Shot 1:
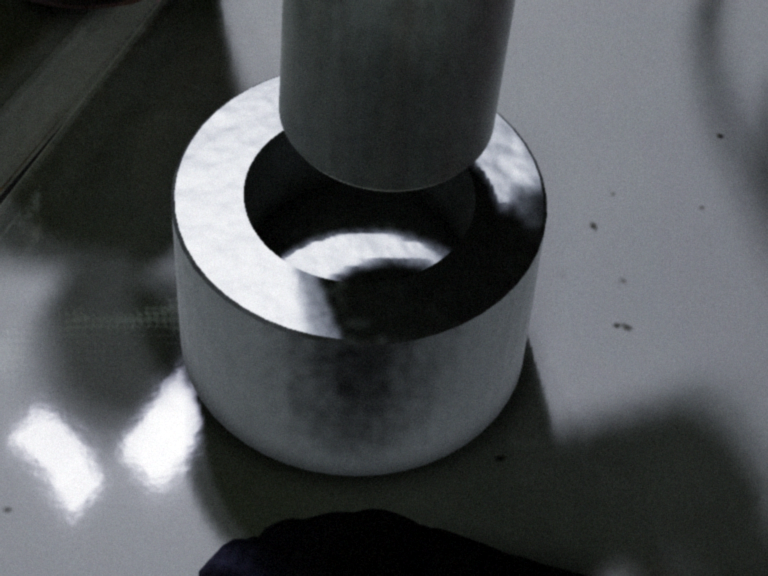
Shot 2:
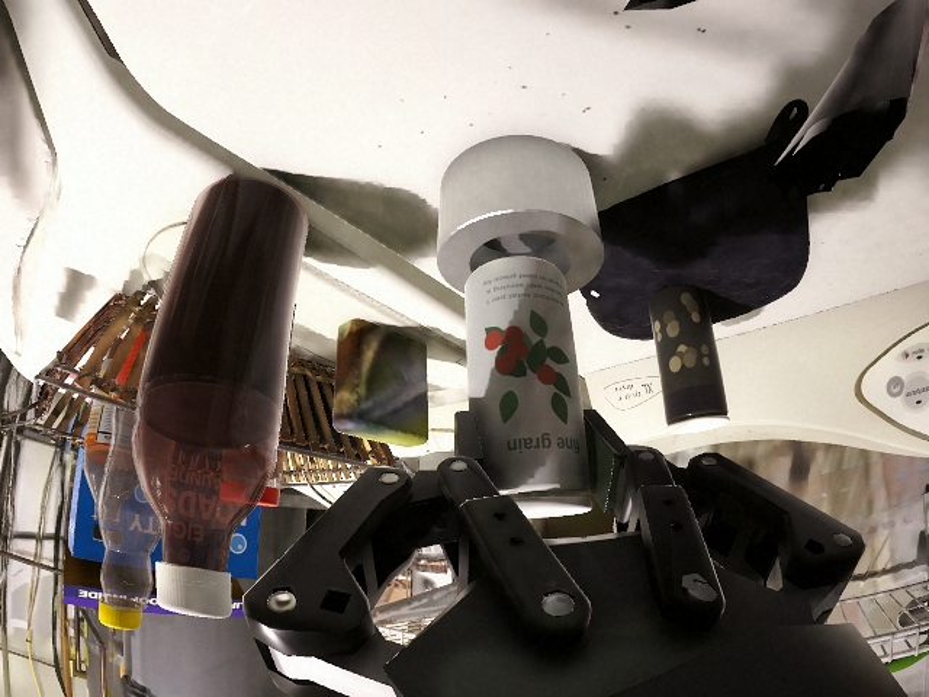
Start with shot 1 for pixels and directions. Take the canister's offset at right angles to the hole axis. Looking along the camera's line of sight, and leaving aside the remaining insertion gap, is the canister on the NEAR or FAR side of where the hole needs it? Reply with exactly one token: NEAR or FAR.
FAR

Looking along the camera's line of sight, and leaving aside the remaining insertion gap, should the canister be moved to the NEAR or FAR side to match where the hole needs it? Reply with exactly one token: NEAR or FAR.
NEAR

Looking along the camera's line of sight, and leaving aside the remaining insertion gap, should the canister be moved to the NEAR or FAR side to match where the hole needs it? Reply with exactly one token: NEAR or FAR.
NEAR

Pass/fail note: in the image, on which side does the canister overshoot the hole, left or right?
Right
